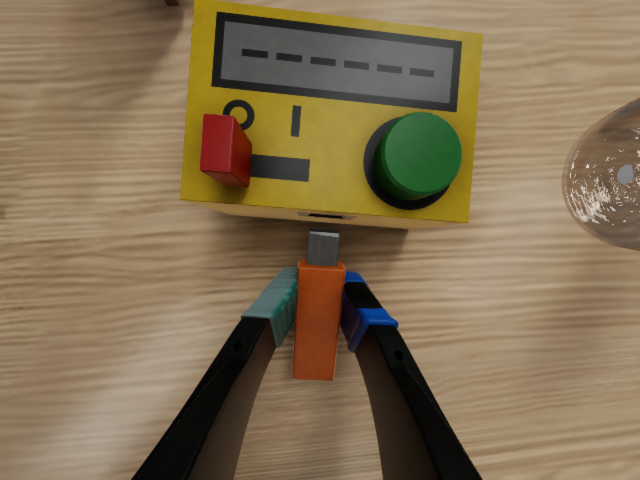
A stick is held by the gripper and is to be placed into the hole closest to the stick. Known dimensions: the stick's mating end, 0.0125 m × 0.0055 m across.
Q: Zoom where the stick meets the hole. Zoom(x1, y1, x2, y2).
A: zoom(240, 180, 430, 370)
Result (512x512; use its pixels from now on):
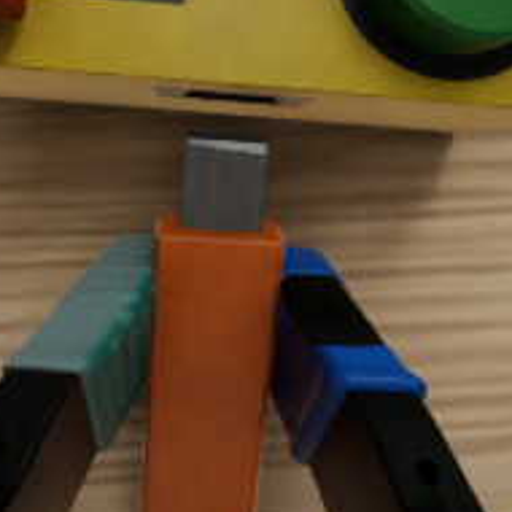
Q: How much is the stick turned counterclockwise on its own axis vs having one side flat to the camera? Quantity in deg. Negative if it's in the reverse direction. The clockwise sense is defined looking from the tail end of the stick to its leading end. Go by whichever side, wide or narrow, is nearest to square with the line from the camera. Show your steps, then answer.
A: Across its leading end, its midline runs from (185, 133) to (268, 139)
Square to the camera, that would run from (185, 133) to (268, 140)
So it's rolled about 2° clockwise
Final answer: -2
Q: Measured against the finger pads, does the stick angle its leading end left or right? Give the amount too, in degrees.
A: 0°
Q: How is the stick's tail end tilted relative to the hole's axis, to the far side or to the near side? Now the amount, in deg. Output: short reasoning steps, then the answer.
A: If it were straight, the stick would be seen about 87° from end-on
It's seen about 102° from end-on
Its tail end leans 102 - 87 = 15° to the far side, so its leading end points to the near side
Final answer: Far side, 15°
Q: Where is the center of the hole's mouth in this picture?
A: (231, 97)
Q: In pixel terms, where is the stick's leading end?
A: (227, 136)
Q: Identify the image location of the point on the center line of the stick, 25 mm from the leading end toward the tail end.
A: (215, 287)
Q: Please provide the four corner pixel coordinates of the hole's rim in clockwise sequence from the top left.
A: (184, 90), (281, 98), (273, 103), (185, 96)
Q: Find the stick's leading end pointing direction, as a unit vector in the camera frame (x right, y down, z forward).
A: [0.07, -0.96, -0.25]
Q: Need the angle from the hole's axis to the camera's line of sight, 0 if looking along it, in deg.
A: 83°
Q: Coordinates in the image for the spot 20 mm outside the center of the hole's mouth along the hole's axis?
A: (222, 223)
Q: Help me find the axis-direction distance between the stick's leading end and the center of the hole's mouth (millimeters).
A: 6.4 mm
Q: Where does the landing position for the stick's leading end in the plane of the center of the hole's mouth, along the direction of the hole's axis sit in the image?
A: (230, 93)
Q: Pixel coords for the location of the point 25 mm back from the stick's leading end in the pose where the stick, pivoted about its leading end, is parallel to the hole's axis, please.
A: (214, 302)
